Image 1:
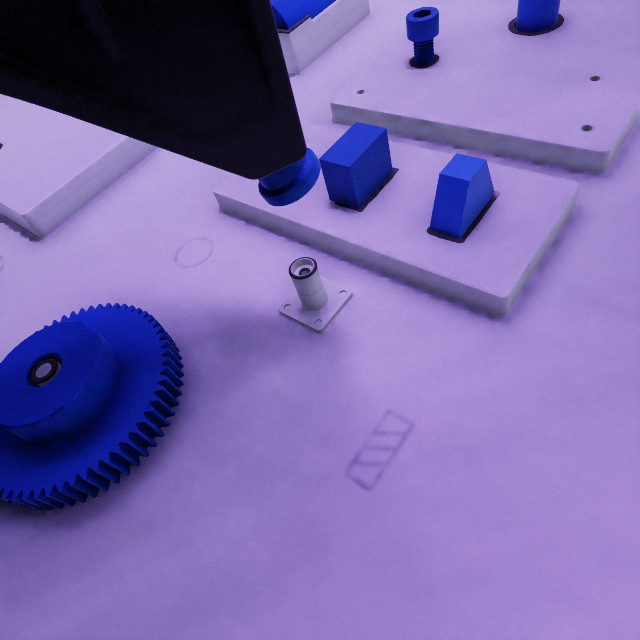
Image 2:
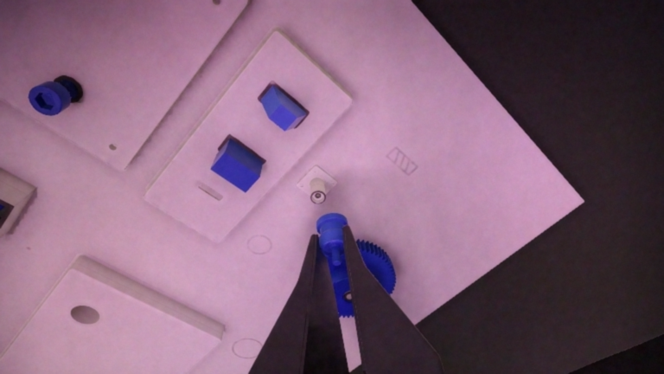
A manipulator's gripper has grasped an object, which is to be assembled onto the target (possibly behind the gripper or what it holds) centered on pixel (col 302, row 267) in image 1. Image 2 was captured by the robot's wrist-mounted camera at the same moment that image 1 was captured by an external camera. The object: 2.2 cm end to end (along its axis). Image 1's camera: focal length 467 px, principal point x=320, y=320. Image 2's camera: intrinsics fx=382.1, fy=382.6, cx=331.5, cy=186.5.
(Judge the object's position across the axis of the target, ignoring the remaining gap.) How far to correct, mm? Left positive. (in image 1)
4.8 mm
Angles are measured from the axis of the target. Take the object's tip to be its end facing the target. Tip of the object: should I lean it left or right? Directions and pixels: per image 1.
Left.
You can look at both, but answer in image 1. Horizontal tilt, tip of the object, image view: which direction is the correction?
Left
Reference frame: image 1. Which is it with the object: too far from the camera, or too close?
Too close to the camera, 5.8 mm.
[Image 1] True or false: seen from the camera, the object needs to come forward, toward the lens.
False
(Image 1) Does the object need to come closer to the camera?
No.
